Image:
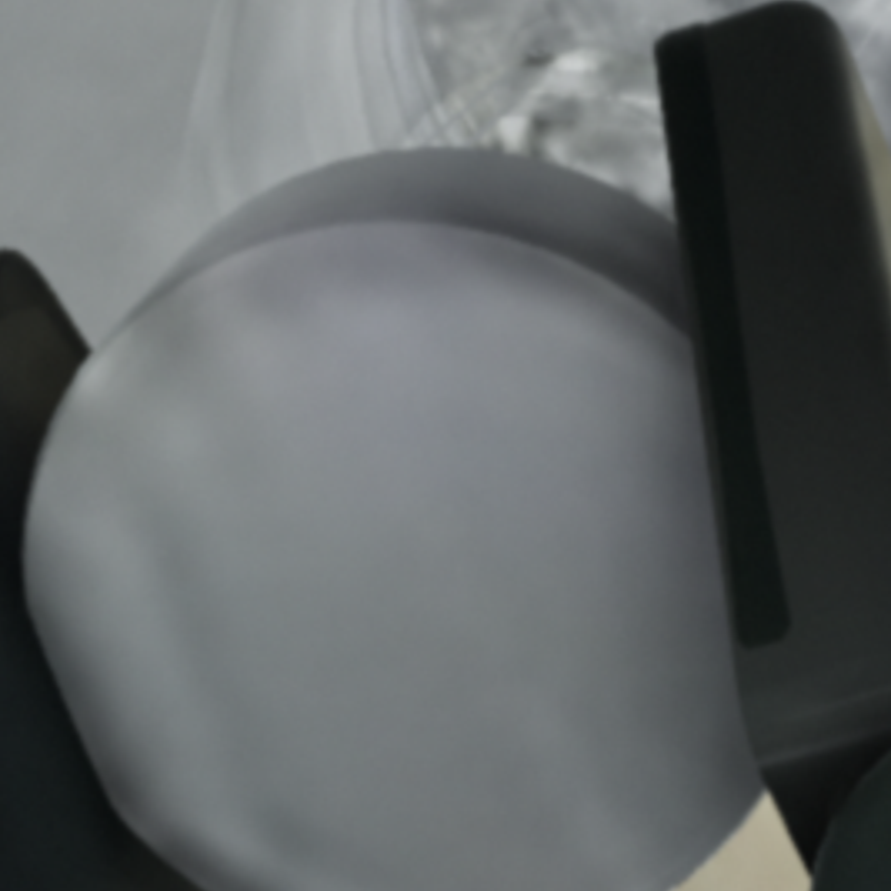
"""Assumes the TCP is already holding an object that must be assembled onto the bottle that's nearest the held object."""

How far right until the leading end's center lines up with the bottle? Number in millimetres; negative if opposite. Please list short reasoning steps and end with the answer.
Leading end at x=461, y=501, bottle at x=574, y=317
Gap along the axis ≈ 31.3 mm
Pushed straight on, it lands at x=537, y=329
Its miss has a component of 36.9 px left
Scale that way ≈ 19.67 px/mm
Offset = 36.9 / 19.67 = 1.9 mm
=> 1.9
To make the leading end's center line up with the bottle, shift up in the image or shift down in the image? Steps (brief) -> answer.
Leading end at x=461, y=501, bottle at x=574, y=317
Gap along the axis ≈ 31.3 mm
Pushed straight on, it lands at x=537, y=329
Its miss has a component of 12.3 px down in the image
Scale that way ≈ 19.28 px/mm
Offset = 12.3 / 19.28 = 0.6 mm
=> Up
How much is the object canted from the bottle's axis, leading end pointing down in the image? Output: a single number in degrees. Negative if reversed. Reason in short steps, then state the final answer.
Leading end at x=461, y=501
10 mm back along its center line: x=421, y=592
If it were straight, that would be at x=427, y=578
The difference has a component of 14.7 px down in the image
At about 25.84 px/mm, that's 14.7 / 25.84 = 0.6 mm
Its tail end leans asin(0.6 / 10) = 3° that way, so its leading end points up in the image
=> -3
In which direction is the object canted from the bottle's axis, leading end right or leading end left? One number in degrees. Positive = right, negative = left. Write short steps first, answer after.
Leading end at x=461, y=501
10 mm back along its center line: x=421, y=592
If it were straight, that would be at x=427, y=578
The difference has a component of 6.3 px left
At about 26.97 px/mm, that's 6.3 / 26.97 = 0.2 mm
Its tail end leans asin(0.2 / 10) = 1° that way, so its leading end points right
=> 1
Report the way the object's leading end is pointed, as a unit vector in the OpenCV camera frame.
[0.08, -0.32, 0.94]
